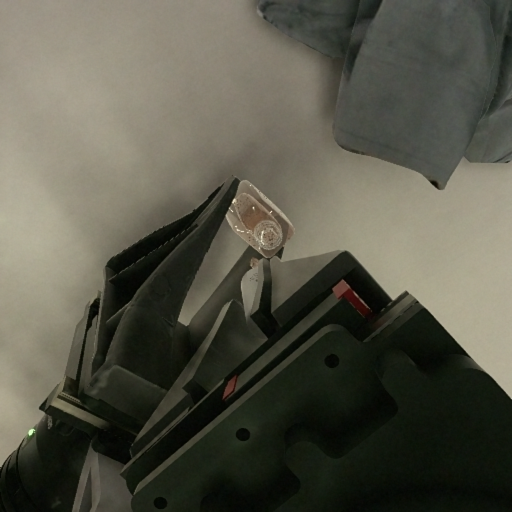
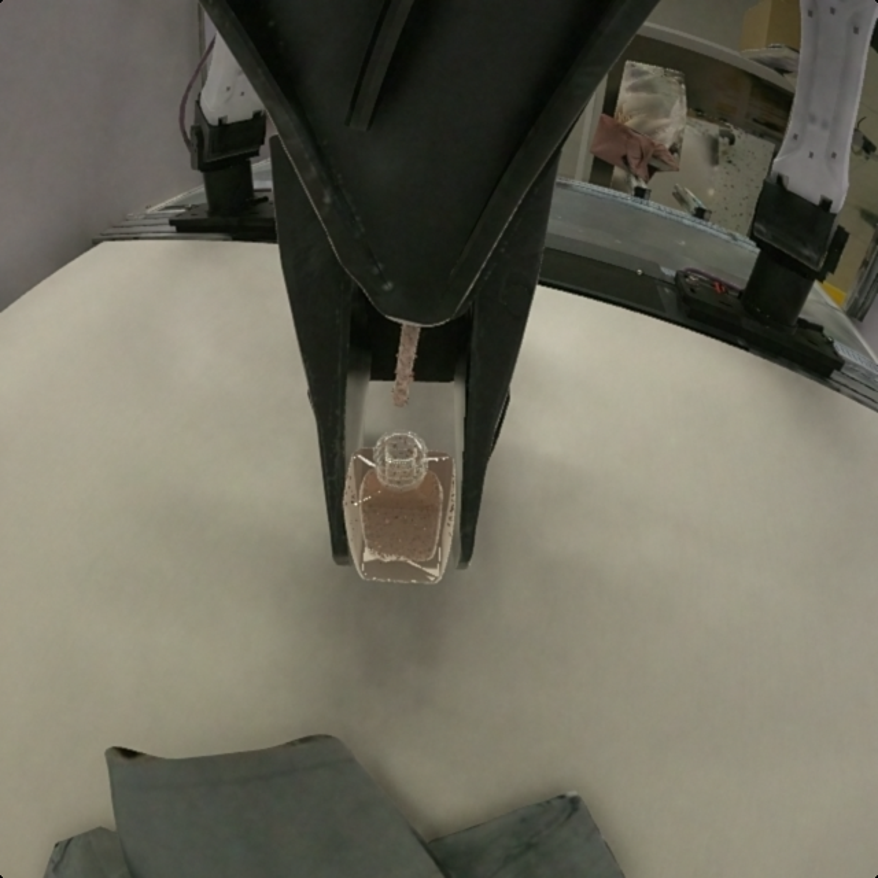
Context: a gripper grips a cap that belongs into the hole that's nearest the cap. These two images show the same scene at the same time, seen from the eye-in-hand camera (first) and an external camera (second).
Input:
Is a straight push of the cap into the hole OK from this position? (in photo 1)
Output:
Not yet. Swing the cap's tail end 7 degrees to the right and 3 degrees toward the bottom of the picture, pivoting on its leading end. Shift the cap 7.4 mm to the right and 9.2 mm toward the top of the picture. Then slide it straight in.
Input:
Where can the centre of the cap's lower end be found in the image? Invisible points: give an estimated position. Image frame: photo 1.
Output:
[253, 260]
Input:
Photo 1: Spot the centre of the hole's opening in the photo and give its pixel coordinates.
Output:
[270, 238]
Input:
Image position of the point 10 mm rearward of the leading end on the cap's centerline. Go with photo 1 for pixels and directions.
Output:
[255, 269]
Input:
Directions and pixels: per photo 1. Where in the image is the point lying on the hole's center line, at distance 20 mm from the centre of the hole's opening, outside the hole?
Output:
[282, 256]
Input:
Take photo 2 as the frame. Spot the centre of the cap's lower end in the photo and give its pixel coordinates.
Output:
[400, 405]
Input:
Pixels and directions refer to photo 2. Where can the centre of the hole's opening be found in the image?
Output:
[400, 446]
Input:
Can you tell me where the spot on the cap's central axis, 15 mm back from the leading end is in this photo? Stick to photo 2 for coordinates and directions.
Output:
[408, 350]
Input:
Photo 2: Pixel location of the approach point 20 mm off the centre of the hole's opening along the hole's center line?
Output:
[399, 372]
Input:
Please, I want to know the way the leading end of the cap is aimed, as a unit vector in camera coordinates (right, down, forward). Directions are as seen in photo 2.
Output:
[-0.18, 0.71, 0.68]
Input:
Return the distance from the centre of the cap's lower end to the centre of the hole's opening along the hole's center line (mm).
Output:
1.0
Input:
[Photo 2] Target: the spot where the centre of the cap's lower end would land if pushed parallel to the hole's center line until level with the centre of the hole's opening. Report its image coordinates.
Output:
[400, 408]
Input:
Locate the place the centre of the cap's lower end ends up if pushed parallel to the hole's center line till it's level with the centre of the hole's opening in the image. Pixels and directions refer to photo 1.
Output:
[253, 259]
